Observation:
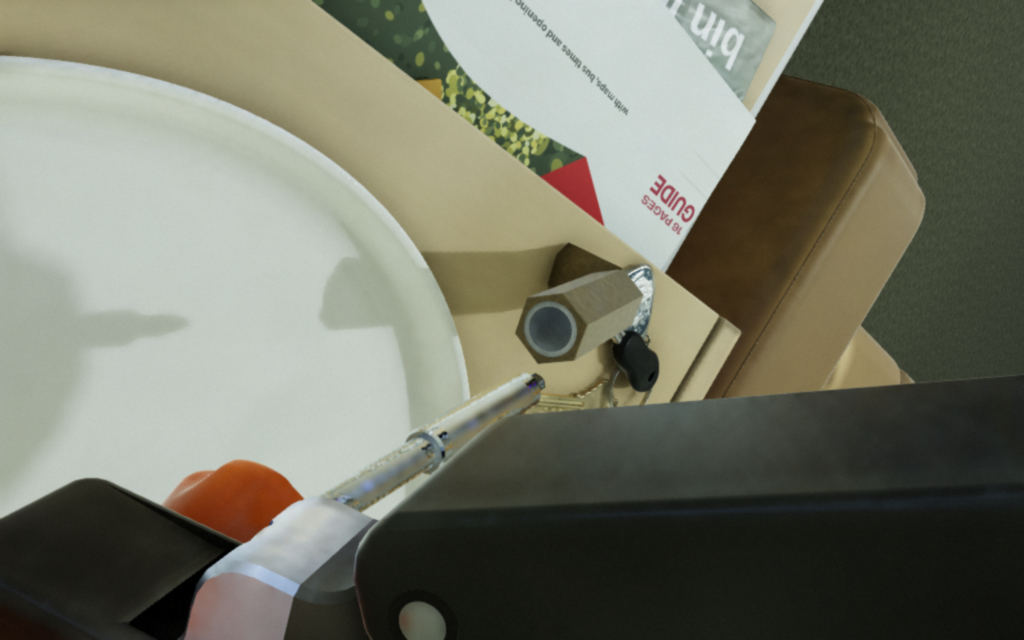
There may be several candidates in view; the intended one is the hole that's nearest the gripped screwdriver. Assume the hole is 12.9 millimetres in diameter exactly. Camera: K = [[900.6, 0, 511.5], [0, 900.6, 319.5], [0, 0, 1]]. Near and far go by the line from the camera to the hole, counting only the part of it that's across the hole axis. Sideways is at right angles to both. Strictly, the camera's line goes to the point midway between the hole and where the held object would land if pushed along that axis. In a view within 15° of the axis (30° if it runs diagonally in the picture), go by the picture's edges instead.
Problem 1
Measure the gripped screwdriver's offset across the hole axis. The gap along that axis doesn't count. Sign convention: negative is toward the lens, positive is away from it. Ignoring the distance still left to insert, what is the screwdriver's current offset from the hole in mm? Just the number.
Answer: -3.3
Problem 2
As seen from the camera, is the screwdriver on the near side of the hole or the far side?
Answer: near
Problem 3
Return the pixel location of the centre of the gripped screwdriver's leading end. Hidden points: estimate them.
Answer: [542, 379]
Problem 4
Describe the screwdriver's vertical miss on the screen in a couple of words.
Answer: Too far down
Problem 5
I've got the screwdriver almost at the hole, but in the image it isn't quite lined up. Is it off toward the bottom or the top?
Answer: bottom
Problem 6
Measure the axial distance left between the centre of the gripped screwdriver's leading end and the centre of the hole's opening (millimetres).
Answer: 27.4 mm
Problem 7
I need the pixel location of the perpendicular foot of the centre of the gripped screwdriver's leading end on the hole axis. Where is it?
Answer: [511, 348]
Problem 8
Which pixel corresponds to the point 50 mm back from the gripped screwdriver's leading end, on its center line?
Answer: [442, 440]
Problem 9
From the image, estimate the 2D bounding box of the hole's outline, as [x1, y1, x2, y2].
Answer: [528, 306, 571, 351]
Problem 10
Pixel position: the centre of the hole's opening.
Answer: [550, 329]
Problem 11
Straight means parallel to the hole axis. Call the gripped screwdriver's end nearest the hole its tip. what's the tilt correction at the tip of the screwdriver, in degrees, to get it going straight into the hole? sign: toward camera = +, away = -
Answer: -3°
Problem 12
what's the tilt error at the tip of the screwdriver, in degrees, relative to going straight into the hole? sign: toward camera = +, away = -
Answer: +3°
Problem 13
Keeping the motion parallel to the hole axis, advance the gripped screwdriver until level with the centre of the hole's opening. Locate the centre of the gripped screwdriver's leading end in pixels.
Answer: [578, 357]
